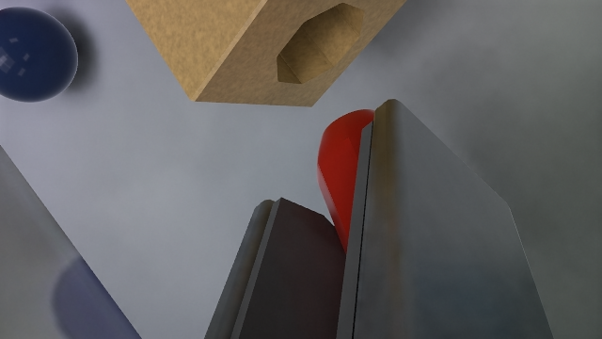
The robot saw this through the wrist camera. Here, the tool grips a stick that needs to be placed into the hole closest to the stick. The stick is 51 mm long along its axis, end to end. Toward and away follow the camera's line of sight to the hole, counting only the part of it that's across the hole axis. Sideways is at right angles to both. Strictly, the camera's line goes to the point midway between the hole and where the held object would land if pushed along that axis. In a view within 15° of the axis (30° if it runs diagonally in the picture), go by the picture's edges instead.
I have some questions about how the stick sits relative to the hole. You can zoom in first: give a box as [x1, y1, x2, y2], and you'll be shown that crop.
[190, 0, 410, 220]
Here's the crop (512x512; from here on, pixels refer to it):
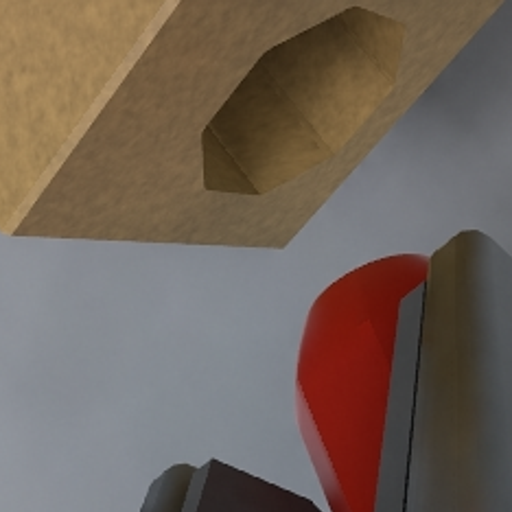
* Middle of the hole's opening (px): (303, 108)
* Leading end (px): (374, 297)
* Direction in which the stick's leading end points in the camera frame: [-0.32, -0.84, 0.44]
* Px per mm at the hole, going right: 13.2
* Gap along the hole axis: 14.8 mm
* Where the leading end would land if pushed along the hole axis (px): (266, 158)

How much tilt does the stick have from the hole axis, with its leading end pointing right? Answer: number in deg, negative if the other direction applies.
+11

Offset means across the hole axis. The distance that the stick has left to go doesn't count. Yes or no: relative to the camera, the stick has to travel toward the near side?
Yes

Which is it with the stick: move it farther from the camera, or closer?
Move it closer to the camera, 2.4 mm.

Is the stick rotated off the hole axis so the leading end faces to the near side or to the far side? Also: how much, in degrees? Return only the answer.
10° to the far side

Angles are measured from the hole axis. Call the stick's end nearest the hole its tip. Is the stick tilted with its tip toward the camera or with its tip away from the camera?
It's tilted 10° with its tip away from the camera.

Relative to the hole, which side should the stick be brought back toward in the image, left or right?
Right

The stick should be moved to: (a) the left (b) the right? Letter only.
b
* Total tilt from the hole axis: 15°
